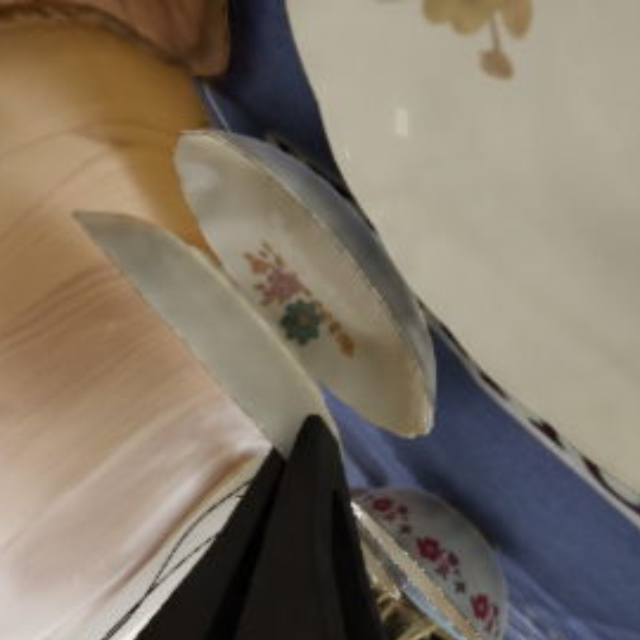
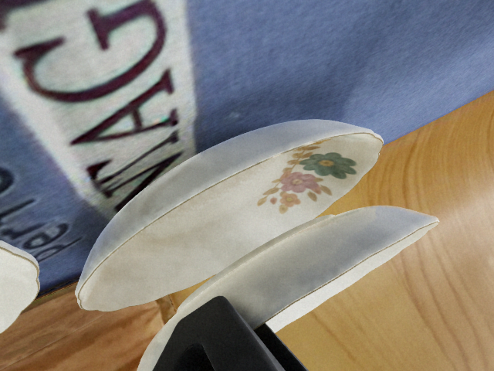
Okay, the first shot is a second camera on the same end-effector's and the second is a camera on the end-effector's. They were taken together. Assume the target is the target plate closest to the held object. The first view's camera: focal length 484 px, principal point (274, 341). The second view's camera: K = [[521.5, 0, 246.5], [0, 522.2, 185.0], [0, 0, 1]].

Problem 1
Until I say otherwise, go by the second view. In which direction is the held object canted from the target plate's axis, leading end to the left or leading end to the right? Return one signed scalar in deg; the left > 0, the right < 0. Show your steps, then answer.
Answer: Leading end at (258, 266)
20 mm back along its center line: (289, 318)
If it were straight, that would be at (287, 320)
The difference has a component of 2.9 px to the right
At about 3.06 px/mm, that's 2.9 / 3.06 = 0.9 mm
Its tail end leans asin(0.9 / 20) = 3° that way, so its leading end points to the left
So: 3
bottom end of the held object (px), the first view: (255, 325)
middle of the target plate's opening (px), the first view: (290, 298)
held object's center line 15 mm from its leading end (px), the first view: (218, 357)
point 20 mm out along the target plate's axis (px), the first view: (241, 338)
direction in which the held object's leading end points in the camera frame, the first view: [0.75, -0.65, 0.14]
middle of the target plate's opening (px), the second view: (238, 230)
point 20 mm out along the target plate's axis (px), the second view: (266, 282)
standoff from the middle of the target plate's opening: 14.0 mm
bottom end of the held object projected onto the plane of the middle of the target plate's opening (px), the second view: (239, 230)
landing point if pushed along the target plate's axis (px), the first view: (289, 298)
